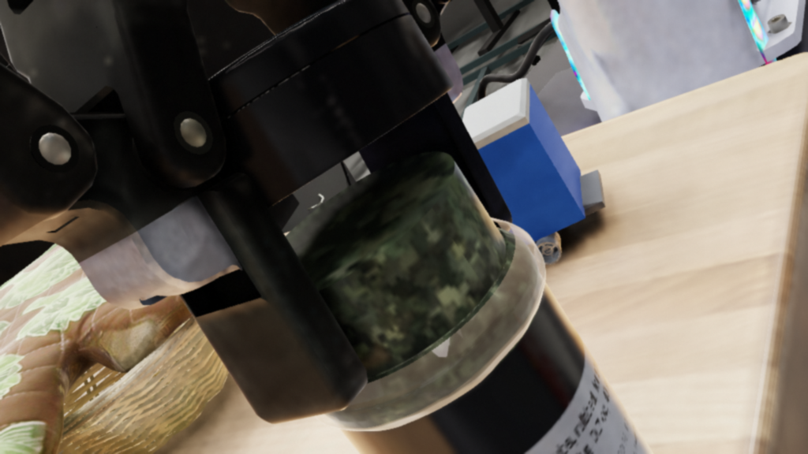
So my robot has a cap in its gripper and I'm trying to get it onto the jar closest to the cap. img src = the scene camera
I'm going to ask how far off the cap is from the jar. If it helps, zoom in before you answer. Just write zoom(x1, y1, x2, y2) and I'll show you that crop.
zoom(170, 0, 620, 450)
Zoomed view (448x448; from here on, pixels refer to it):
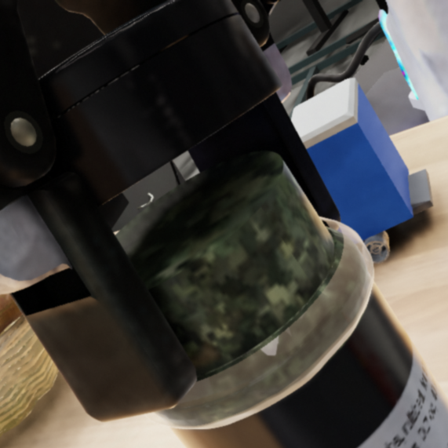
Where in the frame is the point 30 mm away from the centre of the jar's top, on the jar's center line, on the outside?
(75, 75)
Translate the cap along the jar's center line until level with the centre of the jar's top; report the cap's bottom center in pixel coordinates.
(190, 210)
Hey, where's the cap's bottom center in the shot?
(158, 164)
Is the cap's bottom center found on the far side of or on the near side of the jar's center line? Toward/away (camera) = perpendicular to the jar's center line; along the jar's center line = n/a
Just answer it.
Far side
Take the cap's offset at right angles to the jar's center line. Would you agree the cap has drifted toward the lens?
No
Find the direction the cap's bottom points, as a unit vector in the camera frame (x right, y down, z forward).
[0.53, 0.84, 0.13]
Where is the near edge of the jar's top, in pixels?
(202, 258)
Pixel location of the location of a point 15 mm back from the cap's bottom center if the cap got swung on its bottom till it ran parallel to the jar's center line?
(107, 91)
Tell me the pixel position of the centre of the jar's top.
(179, 222)
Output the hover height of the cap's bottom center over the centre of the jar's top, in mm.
10 mm
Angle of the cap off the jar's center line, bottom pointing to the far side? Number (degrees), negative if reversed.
-12.2
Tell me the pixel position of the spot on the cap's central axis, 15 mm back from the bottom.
(110, 89)
